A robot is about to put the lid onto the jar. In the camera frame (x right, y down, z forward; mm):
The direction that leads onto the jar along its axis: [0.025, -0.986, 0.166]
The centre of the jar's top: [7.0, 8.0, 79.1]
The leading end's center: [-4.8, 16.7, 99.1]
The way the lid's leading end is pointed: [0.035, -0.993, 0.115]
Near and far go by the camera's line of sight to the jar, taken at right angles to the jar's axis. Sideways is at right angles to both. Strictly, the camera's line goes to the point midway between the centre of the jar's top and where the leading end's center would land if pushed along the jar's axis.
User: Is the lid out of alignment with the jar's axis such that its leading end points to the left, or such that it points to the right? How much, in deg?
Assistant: right, 0.6°
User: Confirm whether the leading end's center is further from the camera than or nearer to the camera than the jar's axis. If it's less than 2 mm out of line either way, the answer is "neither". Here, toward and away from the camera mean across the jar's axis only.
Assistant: further
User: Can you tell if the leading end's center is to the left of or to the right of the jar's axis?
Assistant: left
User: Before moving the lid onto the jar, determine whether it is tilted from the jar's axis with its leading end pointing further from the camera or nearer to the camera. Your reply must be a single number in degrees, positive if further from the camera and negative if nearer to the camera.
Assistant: -3.0
